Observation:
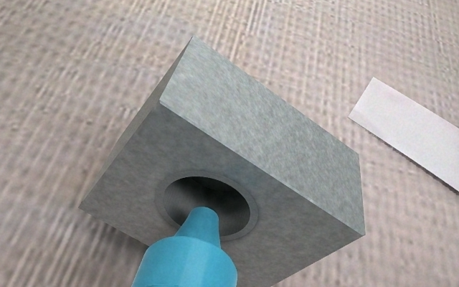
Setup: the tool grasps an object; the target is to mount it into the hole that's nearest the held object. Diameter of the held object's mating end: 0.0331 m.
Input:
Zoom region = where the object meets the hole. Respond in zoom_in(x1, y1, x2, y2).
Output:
zoom_in(120, 127, 280, 287)
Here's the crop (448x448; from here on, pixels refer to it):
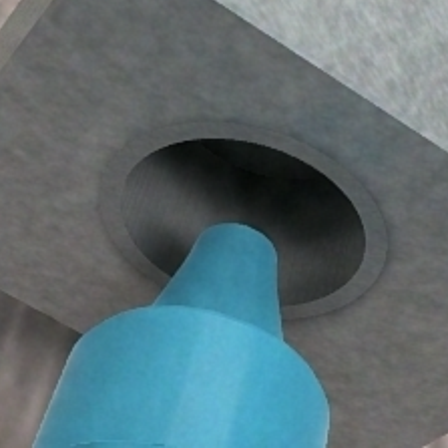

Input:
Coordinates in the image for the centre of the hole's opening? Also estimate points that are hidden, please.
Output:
(241, 228)

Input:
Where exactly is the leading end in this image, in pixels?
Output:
(237, 248)

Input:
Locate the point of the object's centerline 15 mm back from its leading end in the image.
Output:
(215, 331)

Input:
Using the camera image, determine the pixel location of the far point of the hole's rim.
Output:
(221, 299)

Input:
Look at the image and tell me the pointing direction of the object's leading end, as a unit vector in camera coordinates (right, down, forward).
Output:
[0.15, -0.59, 0.80]

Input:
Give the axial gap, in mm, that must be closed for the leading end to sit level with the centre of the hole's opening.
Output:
2.0 mm

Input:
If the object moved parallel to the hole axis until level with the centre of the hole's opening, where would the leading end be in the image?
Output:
(240, 237)

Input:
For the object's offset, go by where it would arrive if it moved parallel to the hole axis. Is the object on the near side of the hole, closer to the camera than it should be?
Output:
No

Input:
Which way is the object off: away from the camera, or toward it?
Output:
away

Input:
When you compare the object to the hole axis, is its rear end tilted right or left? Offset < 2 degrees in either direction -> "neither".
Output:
neither

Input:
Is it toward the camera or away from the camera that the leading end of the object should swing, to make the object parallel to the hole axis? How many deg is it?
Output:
toward, 5 degrees

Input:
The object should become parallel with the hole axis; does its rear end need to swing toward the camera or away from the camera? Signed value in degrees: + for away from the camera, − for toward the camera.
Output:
5
